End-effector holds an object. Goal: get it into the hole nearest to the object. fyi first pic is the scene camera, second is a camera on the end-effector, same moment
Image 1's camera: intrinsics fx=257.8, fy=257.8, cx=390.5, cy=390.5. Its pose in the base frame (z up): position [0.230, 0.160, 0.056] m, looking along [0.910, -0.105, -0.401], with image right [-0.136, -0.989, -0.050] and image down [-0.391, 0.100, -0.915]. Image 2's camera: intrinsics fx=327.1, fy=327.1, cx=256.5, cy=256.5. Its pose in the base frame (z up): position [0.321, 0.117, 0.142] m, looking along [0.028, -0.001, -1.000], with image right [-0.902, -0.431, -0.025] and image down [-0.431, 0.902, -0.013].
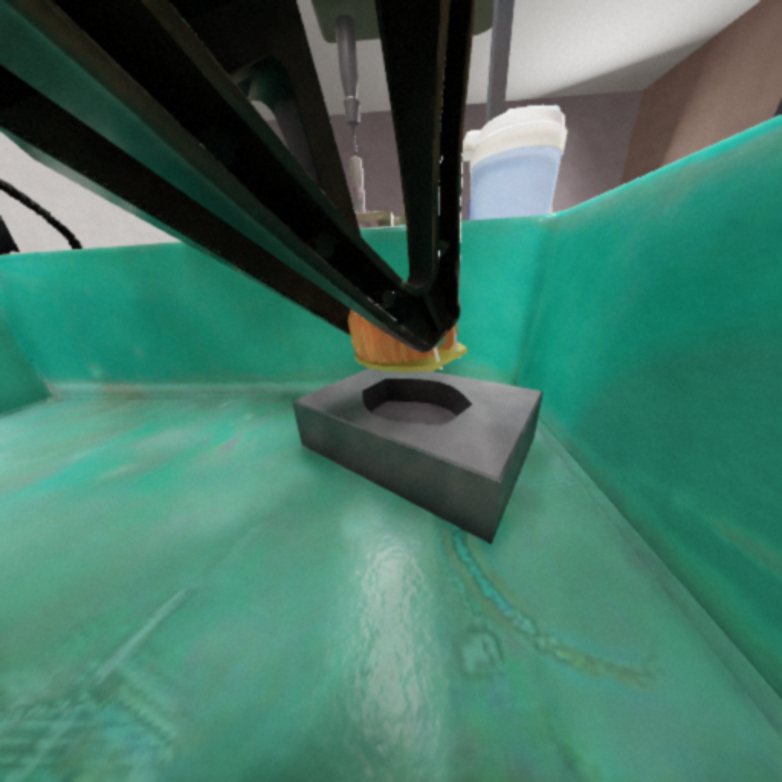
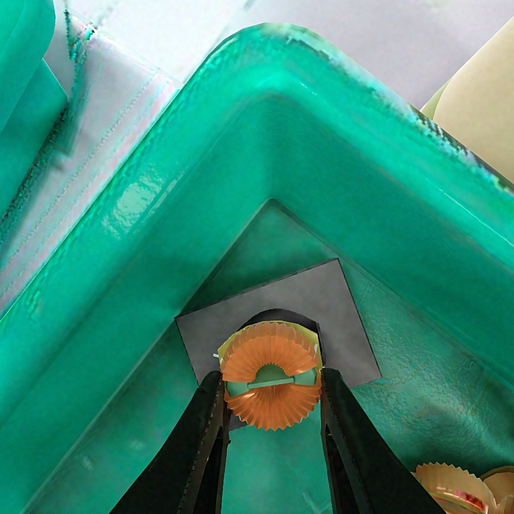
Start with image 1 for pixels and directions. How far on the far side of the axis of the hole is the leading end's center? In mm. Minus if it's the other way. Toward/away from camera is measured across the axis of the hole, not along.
2.4
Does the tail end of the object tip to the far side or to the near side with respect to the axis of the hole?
Near side
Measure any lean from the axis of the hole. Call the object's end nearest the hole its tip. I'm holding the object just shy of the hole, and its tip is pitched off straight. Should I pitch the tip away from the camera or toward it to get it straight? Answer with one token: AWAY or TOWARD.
TOWARD
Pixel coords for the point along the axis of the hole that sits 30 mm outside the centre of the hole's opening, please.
(411, 296)
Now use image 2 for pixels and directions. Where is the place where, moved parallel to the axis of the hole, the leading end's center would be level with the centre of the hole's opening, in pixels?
(269, 351)
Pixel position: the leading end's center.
(269, 362)
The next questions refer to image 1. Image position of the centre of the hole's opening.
(412, 397)
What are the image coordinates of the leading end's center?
(405, 354)
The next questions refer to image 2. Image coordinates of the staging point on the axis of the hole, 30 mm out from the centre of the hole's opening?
(282, 380)
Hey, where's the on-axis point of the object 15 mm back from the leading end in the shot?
(269, 383)
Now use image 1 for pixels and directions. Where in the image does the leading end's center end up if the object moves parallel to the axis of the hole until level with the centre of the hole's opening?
(406, 394)
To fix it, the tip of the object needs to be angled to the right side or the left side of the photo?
It needs to be angled to the left side.
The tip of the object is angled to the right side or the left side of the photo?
It is angled to the right side.
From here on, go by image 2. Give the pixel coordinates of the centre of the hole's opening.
(277, 350)
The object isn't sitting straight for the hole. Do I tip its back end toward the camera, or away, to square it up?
Toward
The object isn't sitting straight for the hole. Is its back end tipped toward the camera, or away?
Away
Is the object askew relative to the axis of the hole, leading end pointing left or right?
Right
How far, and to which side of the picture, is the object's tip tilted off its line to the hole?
1.7° to the right
